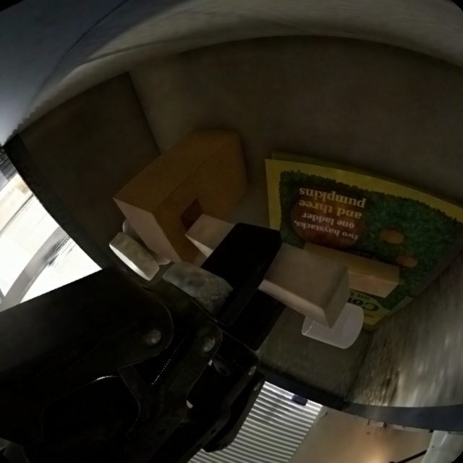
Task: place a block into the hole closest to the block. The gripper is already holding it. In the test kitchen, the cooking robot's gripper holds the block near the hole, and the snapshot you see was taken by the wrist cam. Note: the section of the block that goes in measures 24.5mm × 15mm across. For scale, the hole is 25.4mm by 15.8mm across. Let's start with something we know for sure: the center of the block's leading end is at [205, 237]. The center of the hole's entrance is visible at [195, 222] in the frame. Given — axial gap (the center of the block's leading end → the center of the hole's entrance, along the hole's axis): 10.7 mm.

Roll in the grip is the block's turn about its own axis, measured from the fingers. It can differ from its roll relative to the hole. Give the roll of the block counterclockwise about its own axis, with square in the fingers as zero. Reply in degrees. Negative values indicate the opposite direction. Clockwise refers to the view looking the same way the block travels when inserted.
6

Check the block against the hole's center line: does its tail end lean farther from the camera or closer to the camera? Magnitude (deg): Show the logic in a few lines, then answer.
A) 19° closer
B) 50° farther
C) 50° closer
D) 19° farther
If it were straight, the block would be seen about 58° from end-on
It's seen about 39° from end-on
Its tail end leans 58 - 39 = 19° closer to the camera, so its leading end points farther from the camera
Answer: A

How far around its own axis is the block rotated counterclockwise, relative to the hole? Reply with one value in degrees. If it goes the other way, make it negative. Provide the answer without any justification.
8

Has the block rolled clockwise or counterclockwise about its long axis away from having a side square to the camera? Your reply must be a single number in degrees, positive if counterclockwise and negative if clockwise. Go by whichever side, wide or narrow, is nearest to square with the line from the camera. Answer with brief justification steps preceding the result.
Across its leading end, its midline runs from [197, 247] to [214, 227]
Square to the camera, that would run from [199, 249] to [211, 225]
So it's rolled about 17° clockwise
Answer: -17
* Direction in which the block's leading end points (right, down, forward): [-0.65, -0.26, 0.71]
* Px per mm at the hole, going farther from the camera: 1.0
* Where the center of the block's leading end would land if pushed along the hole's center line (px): [191, 231]
